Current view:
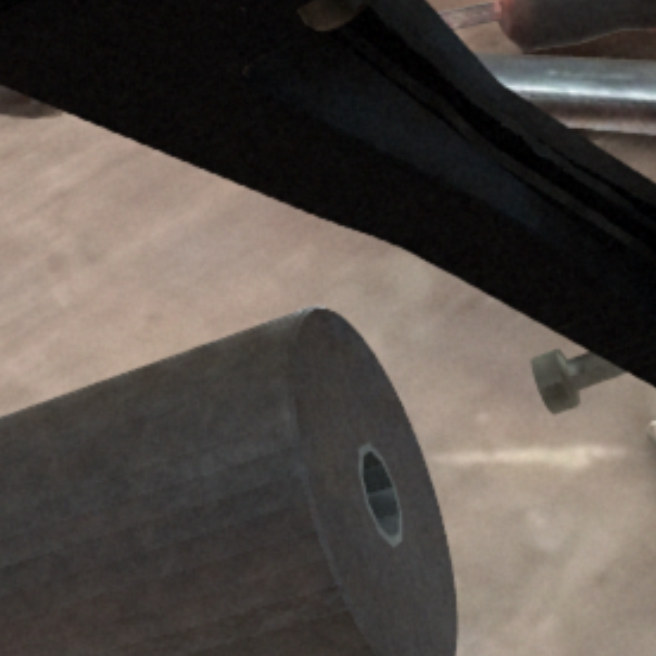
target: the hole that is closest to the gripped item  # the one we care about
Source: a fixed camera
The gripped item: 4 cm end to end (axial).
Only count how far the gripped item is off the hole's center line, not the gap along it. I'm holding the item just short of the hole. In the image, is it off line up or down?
up
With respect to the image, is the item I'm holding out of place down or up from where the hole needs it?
up
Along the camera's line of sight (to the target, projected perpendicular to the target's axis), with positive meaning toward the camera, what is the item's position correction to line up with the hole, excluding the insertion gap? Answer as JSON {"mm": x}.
{"mm": -3}
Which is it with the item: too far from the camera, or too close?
Too close to the camera, 3 mm.
